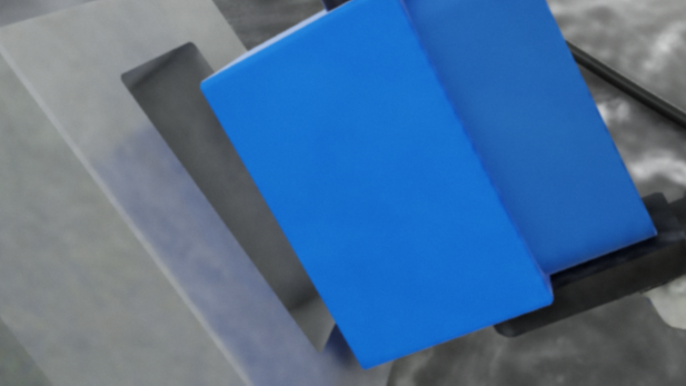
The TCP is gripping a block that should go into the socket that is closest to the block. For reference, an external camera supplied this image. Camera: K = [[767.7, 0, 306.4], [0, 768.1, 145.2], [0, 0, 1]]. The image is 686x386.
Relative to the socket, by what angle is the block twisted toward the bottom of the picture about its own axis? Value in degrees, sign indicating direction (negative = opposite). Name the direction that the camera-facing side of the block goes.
1
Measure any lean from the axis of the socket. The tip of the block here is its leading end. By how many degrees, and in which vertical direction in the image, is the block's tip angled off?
6° up
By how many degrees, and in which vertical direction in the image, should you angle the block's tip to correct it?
6° down
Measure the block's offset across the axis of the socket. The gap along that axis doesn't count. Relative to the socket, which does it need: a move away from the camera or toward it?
toward
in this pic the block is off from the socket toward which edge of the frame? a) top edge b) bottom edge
b
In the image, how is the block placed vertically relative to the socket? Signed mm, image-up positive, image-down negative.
-8.1 mm
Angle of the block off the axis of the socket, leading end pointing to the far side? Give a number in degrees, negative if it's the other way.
-5
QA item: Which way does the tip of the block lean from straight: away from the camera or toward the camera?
The tip leans 5° toward the camera.
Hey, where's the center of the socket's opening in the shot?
(251, 187)
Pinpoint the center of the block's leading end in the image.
(303, 202)
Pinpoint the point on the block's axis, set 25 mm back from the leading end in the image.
(413, 152)
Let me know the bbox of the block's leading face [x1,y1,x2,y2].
[197, 50, 385, 373]
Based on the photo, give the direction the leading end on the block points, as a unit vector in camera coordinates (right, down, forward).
[-0.85, 0.41, 0.34]
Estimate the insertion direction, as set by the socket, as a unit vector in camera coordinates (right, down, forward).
[-0.78, 0.48, 0.41]
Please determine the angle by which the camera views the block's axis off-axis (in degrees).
68
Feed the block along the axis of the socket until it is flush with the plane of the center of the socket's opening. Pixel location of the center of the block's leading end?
(277, 217)
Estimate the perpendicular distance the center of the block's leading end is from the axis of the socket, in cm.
0.86
